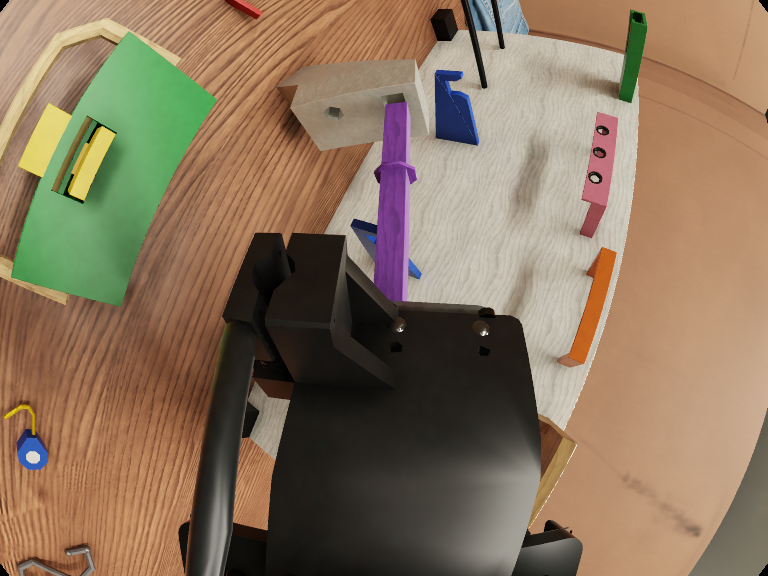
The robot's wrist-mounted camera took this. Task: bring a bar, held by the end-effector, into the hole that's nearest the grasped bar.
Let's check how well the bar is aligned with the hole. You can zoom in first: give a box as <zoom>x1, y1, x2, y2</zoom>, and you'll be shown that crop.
<zoom>340, 60, 440, 160</zoom>
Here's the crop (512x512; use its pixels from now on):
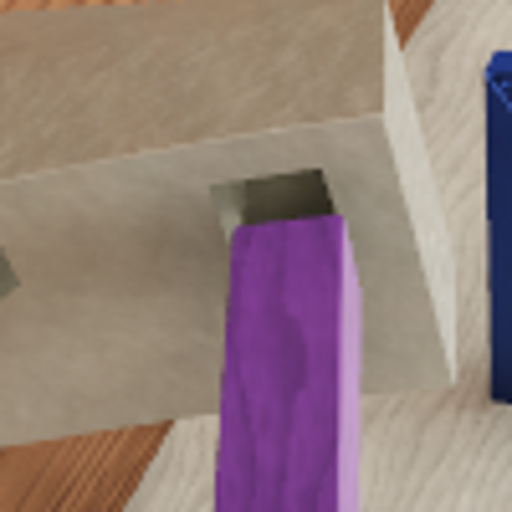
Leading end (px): (297, 258)
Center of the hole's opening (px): (278, 218)
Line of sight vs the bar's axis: 42 degrees
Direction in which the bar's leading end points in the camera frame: [0.05, -0.96, 0.29]
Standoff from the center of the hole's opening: 8.3 mm
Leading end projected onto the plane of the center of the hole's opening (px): (300, 217)
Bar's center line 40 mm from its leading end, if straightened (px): (282, 488)
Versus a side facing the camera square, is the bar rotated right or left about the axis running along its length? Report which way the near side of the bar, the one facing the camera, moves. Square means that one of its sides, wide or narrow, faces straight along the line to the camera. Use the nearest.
Left
